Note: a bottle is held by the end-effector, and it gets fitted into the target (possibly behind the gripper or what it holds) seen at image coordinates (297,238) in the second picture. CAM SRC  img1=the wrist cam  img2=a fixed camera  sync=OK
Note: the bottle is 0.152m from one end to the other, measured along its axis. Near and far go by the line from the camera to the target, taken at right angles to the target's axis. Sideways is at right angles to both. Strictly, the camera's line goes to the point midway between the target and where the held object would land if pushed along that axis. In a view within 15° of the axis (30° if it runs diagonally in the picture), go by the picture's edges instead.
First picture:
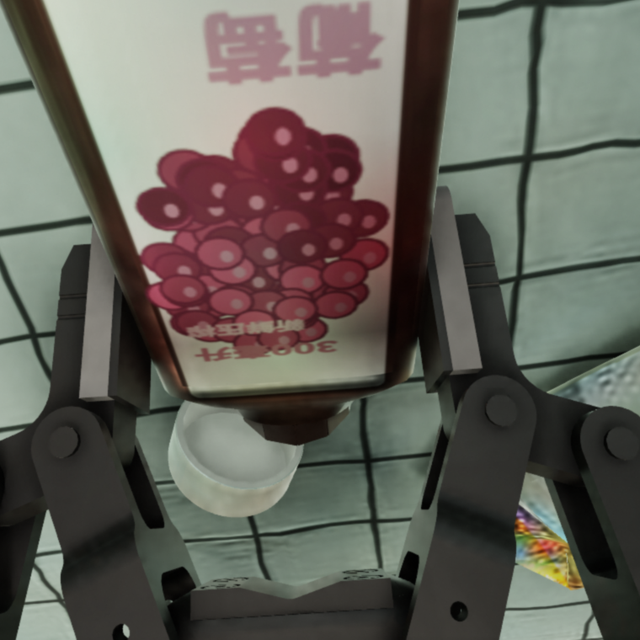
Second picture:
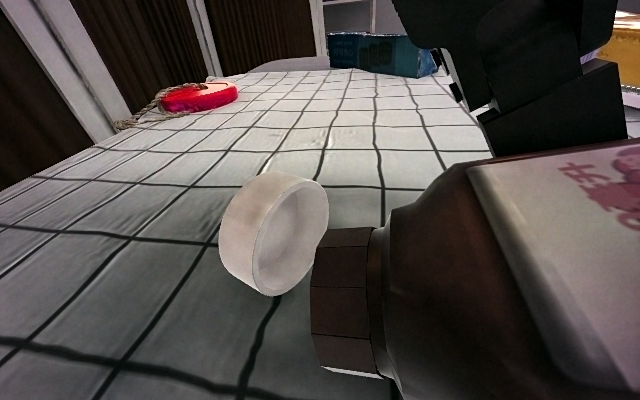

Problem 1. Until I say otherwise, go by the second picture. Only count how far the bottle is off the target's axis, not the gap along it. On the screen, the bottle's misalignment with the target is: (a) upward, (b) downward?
(b) downward
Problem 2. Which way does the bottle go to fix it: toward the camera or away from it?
Away from the camera, 6 mm.
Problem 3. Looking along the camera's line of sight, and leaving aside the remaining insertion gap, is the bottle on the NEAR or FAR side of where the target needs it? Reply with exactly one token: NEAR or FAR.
NEAR
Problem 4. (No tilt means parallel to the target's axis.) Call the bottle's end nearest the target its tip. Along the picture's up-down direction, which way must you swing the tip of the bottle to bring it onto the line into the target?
Upward
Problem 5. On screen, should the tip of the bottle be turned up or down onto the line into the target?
up
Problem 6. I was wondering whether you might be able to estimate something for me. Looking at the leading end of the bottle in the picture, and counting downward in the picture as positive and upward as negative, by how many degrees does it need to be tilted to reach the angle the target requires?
-23.3°
